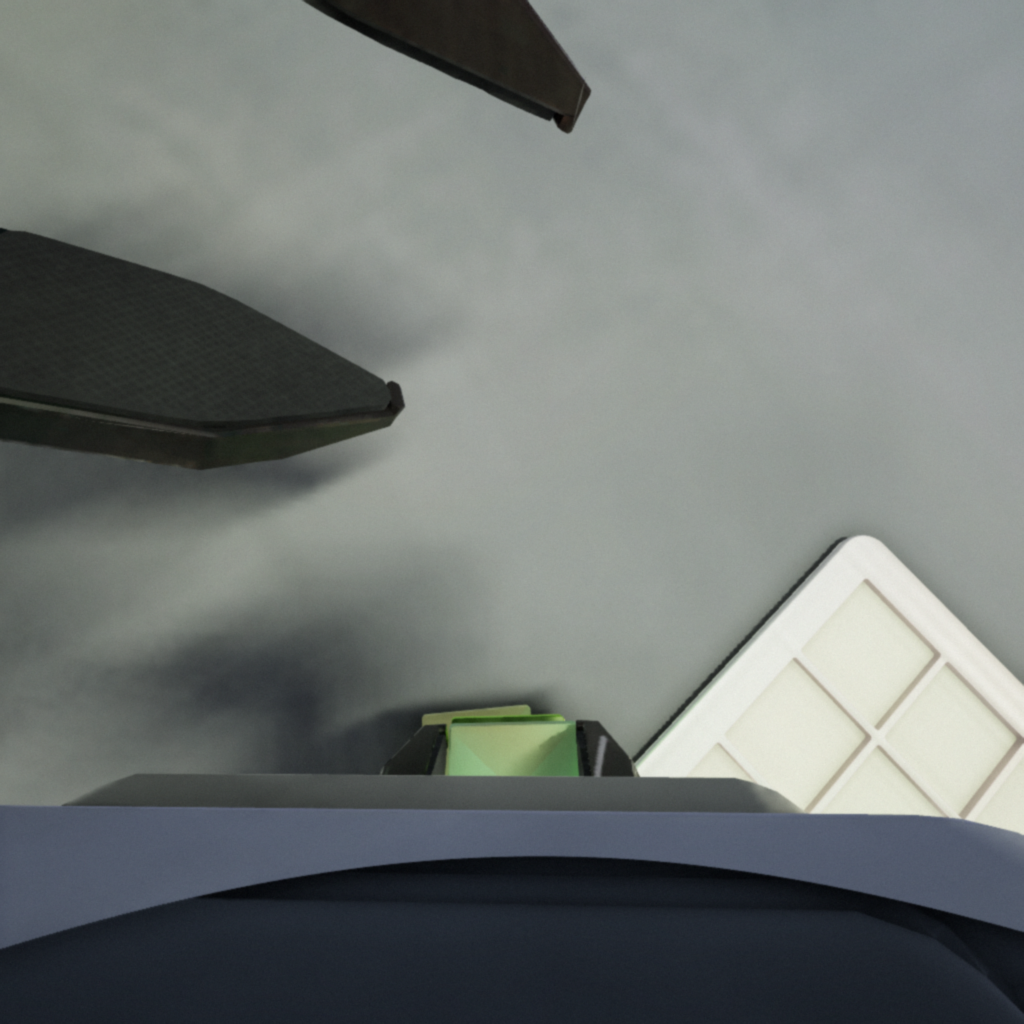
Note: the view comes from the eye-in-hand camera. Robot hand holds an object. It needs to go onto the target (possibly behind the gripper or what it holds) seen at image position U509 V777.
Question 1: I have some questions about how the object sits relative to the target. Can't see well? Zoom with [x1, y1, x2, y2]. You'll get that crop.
[440, 660, 690, 910]
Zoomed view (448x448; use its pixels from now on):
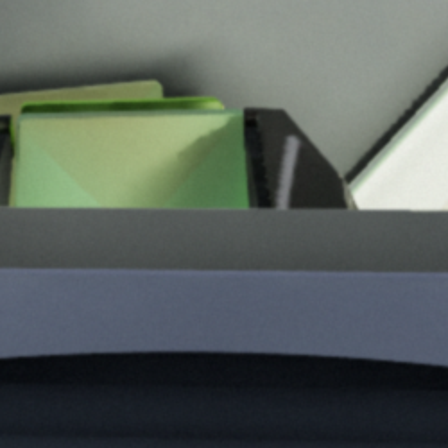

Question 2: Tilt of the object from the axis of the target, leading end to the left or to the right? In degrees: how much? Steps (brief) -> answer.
Leading end at [130, 228]
10 mm back along its center line: [143, 260]
If it were straight, that would be at [139, 251]
The difference has a component of 4.0 px to the right
At about 9.34 px/mm, that's 4.0 / 9.34 = 0.4 mm
Its rear end leans asin(0.4 / 10) = 2° that way, so its leading end points to the left
Final answer: 2° left

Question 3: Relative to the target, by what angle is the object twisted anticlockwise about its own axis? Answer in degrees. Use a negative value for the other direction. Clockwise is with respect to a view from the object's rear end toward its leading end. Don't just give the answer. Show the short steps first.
Across its leading end, its midline runs from [14, 233] to [243, 224]
Matched to the target, that would run from [14, 234] to [243, 223]
So it's rolled about 1° clockwise
Final answer: -1

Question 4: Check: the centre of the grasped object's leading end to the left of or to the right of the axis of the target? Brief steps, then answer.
Leading end at [130, 228], target at [123, 209]
Gap along the axis ≈ 16.4 mm
Pushed straight on, it lands at [118, 198]
Its miss has a component of 5.7 px to the left
Scale that way ≈ 7.7 px/mm
Offset = 5.7 / 7.7 = 0.7 mm
Final answer: Left

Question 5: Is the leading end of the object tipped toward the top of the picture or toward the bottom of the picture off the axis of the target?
Up

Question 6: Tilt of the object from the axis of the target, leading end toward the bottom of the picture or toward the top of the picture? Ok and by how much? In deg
6° up

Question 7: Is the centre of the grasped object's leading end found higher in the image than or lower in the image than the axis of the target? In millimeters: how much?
1.4 mm higher

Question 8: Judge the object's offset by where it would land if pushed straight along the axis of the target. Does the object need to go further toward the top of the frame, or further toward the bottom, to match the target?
Further toward the bottom
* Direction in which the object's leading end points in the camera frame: [-0.14, 0.09, 0.99]
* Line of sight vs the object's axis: 20°
